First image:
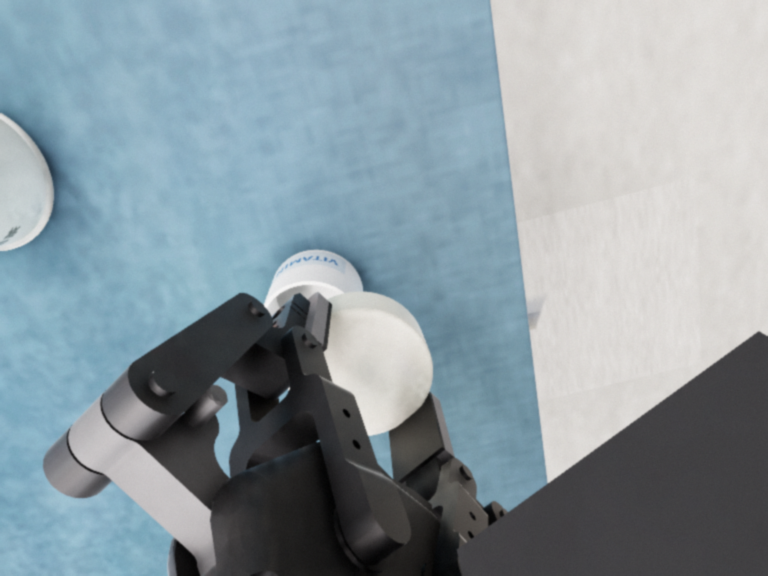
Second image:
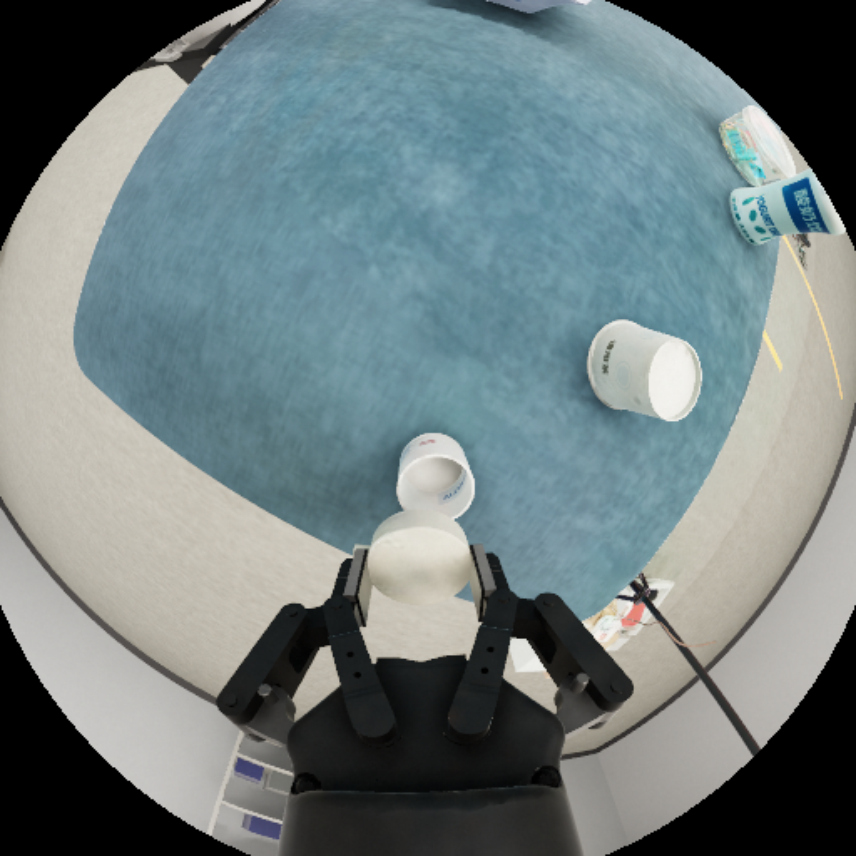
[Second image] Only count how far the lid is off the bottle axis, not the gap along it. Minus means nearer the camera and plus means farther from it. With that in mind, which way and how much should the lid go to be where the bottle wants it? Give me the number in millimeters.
-19.9 mm

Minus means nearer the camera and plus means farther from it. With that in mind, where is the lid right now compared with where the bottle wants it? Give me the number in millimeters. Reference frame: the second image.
+19.9 mm

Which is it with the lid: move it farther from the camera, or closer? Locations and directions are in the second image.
Move it closer to the camera, 19.9 mm.

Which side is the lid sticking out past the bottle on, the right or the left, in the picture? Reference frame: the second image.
left
